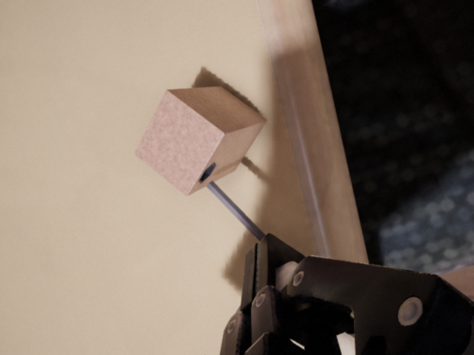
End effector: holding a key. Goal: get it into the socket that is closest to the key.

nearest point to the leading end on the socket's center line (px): (213, 177)
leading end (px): (209, 183)
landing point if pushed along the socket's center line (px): (203, 179)

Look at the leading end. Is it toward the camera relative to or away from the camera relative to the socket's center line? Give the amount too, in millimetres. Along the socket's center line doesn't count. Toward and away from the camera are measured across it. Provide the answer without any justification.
away, 1.4 mm
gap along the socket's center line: 3.6 mm

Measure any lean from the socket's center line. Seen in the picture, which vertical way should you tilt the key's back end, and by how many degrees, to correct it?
Up, 8°

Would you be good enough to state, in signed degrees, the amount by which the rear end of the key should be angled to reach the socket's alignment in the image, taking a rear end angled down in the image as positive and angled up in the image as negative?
-8°
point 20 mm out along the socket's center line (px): (241, 199)
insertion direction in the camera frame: [-0.78, -0.60, 0.18]
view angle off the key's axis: 76°
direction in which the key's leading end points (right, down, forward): [-0.69, -0.70, 0.20]
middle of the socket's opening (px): (207, 173)
